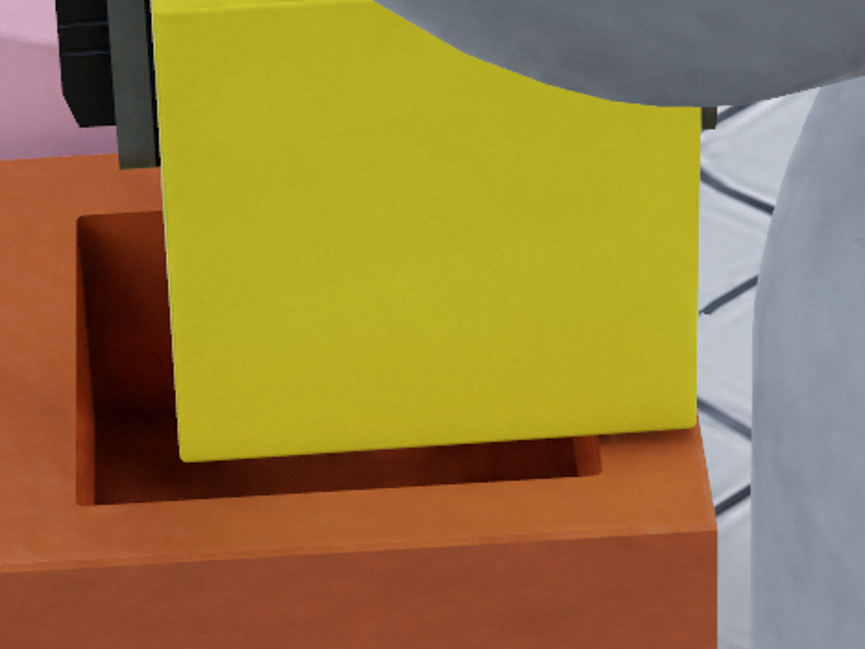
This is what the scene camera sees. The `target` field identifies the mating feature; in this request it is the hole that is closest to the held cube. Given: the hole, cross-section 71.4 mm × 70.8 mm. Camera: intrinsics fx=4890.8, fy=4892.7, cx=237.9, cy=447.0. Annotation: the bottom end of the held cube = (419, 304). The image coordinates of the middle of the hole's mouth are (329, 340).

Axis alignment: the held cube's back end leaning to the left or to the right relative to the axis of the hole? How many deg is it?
0°

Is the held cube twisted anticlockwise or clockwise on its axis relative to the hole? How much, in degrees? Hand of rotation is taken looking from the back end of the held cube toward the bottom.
1° anticlockwise

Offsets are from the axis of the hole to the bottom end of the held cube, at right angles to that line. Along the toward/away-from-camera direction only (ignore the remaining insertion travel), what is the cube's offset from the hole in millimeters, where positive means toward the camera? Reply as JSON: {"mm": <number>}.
{"mm": -6.2}

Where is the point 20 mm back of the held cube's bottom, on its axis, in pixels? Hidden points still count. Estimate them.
(415, 186)

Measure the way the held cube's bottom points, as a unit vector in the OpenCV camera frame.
[0.05, 0.81, 0.59]

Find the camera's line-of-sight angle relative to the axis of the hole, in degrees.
55

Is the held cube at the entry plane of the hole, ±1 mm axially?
Yes

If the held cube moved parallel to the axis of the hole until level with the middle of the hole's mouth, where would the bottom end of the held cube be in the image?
(419, 310)
